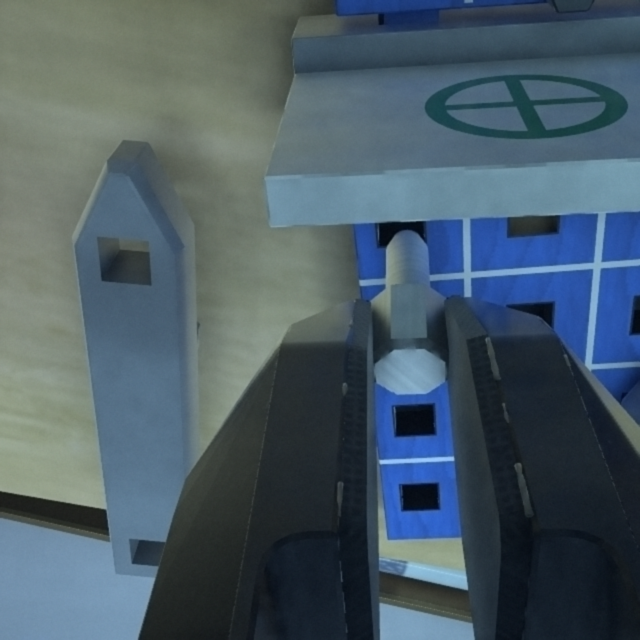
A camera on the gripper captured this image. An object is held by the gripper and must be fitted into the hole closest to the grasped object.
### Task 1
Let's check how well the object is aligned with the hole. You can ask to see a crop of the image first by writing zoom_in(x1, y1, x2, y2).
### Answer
zoom_in(230, 110, 530, 410)
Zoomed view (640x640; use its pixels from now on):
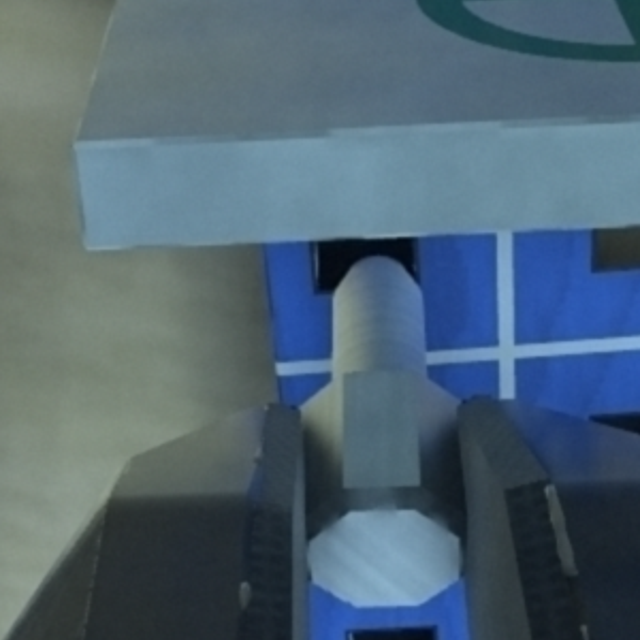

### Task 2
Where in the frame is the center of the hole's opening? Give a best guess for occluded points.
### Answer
(363, 243)

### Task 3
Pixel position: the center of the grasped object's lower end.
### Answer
(376, 275)

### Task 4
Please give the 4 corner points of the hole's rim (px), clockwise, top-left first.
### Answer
(309, 202), (411, 193), (416, 283), (317, 291)

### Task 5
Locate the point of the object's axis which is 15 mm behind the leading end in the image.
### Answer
(380, 421)

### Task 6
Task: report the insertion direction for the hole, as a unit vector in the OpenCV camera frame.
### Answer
[0.06, -0.56, 0.83]

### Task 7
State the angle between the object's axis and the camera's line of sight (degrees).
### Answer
40

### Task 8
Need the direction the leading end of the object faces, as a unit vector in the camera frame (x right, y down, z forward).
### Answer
[0.06, -0.72, 0.70]

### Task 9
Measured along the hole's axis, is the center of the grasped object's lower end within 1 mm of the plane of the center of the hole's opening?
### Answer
no

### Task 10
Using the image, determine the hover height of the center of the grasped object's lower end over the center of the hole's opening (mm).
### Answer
10.8

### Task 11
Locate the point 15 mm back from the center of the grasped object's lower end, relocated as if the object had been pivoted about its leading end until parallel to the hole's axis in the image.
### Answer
(385, 384)

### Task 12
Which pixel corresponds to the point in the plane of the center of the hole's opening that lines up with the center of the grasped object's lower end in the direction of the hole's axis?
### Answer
(372, 210)

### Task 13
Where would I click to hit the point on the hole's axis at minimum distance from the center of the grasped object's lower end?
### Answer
(367, 309)

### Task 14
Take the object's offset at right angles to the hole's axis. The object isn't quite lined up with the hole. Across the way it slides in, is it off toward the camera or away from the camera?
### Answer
toward

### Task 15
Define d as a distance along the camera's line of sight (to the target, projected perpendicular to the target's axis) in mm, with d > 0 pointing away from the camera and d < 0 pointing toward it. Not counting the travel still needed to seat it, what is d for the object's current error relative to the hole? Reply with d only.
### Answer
-2.7

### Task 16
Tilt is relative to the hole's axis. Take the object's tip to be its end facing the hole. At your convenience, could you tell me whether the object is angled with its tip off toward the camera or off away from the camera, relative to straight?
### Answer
Toward

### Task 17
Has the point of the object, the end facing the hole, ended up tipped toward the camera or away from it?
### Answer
Toward the camera

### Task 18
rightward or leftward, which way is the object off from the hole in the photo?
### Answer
rightward
